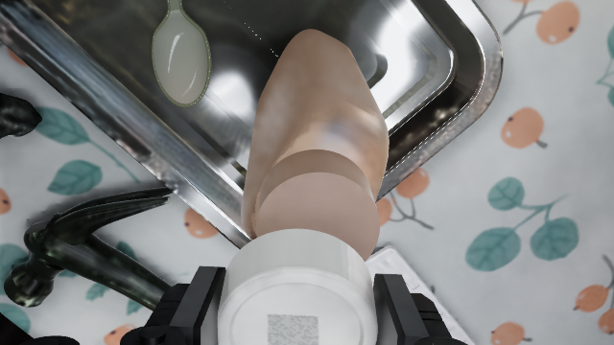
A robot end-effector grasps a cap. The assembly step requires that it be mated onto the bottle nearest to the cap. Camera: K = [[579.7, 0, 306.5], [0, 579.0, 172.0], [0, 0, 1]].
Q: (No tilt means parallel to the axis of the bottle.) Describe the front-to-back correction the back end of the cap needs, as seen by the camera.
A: Leaning toward the camera
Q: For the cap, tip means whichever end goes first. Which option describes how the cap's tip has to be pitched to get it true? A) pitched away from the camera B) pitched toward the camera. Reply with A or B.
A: A
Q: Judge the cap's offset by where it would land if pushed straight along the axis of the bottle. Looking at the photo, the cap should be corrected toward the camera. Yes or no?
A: Yes
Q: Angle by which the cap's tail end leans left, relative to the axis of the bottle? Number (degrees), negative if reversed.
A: 2
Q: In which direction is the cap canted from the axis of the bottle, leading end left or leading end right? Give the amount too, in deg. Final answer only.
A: right, 2 degrees
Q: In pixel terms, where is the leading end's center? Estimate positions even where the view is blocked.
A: [297, 291]
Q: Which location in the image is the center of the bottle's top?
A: [318, 229]
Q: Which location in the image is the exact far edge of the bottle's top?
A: [321, 282]
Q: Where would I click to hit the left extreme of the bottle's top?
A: [255, 233]
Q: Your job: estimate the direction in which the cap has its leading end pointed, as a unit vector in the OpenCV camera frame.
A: [0.00, -0.45, 0.89]
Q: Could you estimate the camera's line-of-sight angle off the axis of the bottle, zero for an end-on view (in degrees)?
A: 29 degrees
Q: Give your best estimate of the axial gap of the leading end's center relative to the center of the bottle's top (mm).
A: 16 mm
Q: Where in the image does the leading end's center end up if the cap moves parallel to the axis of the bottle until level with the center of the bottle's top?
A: [296, 259]
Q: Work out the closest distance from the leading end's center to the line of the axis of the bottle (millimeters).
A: 12 mm
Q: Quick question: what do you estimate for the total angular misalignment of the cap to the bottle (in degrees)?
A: 4 degrees
